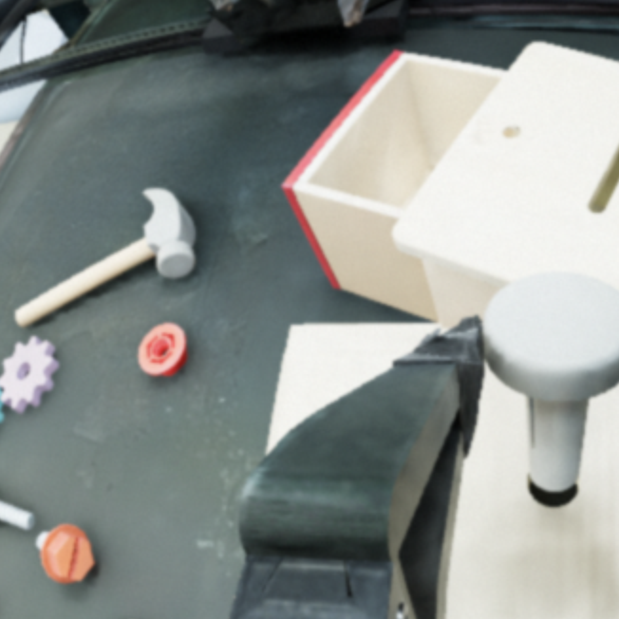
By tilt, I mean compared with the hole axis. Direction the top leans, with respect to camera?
Away from the camera.
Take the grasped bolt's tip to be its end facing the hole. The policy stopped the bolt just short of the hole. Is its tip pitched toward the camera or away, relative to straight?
Its tip is pitched toward the camera.
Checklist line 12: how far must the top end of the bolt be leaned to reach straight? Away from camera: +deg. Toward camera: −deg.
-20°
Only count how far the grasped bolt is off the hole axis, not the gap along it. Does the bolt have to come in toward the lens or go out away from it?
out
